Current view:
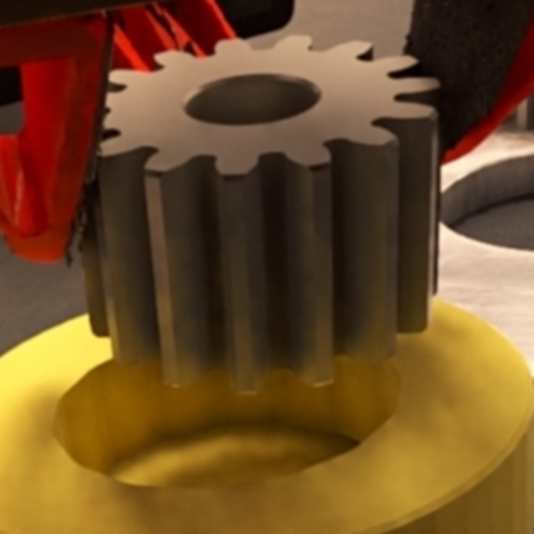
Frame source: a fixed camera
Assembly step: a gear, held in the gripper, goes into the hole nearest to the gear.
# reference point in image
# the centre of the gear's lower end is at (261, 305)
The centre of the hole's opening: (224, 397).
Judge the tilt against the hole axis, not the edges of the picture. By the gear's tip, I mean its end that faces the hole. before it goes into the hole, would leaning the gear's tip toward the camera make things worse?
no
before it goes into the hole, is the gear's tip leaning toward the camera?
no
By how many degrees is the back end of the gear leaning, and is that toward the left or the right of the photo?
3°, toward the right.
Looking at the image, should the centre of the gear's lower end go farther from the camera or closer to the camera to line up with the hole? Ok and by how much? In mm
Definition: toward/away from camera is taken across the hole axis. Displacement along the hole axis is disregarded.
closer, 5.6 mm
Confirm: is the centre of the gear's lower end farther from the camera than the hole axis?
yes
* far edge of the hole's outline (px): (218, 325)
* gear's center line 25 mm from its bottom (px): (251, 105)
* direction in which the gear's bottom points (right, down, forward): [0.10, 0.79, 0.61]
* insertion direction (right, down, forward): [0.15, 0.83, 0.54]
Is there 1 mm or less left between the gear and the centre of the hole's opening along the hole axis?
no
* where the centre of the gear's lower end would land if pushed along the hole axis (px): (267, 372)
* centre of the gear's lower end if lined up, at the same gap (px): (215, 329)
